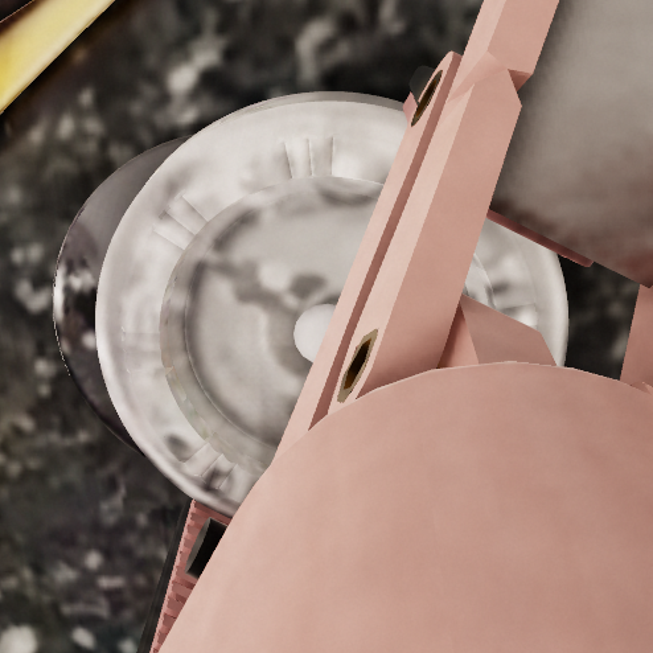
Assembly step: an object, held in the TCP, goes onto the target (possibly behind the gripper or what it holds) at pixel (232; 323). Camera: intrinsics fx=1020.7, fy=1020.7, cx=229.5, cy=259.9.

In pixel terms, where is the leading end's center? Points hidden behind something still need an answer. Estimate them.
[326, 312]
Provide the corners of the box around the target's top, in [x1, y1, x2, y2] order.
[51, 138, 422, 488]
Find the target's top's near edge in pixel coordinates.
[280, 144]
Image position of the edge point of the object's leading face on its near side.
[390, 98]
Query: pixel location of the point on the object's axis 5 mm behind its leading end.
[326, 322]
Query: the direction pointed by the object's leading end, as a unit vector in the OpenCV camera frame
[0.09, -0.30, 0.95]
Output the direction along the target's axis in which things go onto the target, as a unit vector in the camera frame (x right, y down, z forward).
[0.15, -0.30, 0.94]
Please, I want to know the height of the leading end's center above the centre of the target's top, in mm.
4.6 mm
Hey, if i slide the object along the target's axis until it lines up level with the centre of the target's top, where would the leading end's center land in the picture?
[328, 303]
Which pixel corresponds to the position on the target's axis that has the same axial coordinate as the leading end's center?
[229, 332]
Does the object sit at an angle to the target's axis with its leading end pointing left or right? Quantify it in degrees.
Left, 3 deg
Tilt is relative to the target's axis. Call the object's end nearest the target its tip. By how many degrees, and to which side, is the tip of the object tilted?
3° to the left
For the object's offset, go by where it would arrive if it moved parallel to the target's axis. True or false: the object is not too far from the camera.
True
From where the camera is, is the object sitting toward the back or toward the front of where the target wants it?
front
